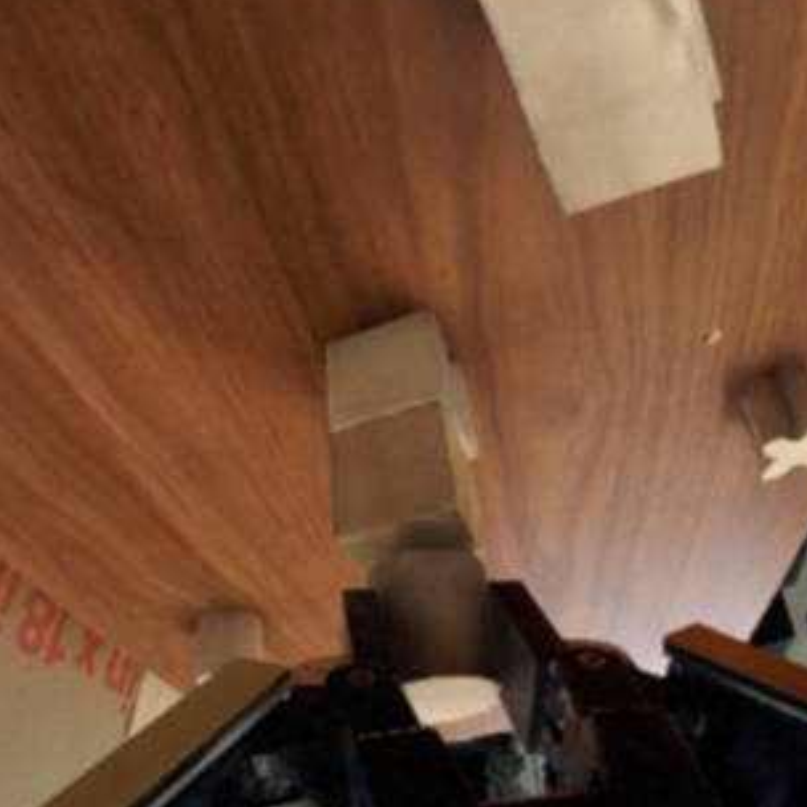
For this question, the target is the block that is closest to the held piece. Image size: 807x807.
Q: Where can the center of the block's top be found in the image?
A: (414,553)

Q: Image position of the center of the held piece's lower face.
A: (424,578)

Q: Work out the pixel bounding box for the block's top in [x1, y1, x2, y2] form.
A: [331, 508, 488, 590]

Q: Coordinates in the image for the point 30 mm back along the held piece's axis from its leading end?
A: (439,701)

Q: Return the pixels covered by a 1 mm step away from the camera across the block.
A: 2.0

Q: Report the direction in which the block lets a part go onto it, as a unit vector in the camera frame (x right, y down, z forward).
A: [-0.05, -0.83, 0.56]

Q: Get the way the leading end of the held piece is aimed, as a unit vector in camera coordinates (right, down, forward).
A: [-0.05, -0.80, 0.60]

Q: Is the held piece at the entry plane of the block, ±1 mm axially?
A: no

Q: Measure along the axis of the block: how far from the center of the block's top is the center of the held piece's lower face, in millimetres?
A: 5.6 mm

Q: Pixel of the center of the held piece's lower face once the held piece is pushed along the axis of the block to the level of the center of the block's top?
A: (422,557)

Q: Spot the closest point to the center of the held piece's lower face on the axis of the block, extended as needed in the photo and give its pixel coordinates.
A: (416,575)

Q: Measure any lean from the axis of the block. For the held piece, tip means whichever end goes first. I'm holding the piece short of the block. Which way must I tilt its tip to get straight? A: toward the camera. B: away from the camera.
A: A

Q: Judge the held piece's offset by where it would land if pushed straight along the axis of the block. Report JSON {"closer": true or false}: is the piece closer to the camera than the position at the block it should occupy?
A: {"closer": false}

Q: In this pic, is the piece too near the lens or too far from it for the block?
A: Too far
